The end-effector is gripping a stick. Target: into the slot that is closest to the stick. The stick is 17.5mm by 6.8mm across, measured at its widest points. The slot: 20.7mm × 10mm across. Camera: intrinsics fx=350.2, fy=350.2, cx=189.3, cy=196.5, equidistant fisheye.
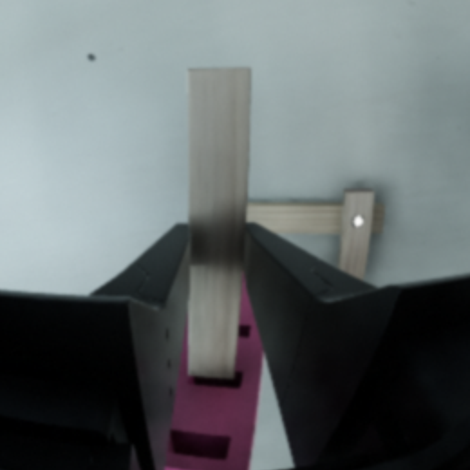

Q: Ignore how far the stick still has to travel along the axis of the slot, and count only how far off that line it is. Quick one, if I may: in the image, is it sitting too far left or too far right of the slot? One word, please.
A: left
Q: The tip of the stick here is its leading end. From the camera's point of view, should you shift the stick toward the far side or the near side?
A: The near side
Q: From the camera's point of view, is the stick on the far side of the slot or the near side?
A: The far side
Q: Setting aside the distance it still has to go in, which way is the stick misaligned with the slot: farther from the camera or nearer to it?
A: Farther
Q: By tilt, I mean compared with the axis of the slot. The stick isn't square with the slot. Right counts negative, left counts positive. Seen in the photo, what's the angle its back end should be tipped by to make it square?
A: 4°
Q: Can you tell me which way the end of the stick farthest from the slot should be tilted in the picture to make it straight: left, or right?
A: Left
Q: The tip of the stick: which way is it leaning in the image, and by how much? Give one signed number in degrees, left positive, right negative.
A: 4°
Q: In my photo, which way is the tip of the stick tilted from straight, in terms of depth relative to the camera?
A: Away from the camera
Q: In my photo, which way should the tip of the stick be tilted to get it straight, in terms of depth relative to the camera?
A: Toward the camera
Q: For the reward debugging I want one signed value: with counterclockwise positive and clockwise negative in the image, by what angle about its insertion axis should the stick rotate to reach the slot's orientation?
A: -8°
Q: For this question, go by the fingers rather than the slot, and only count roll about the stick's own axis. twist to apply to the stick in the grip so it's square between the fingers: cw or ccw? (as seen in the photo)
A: ccw
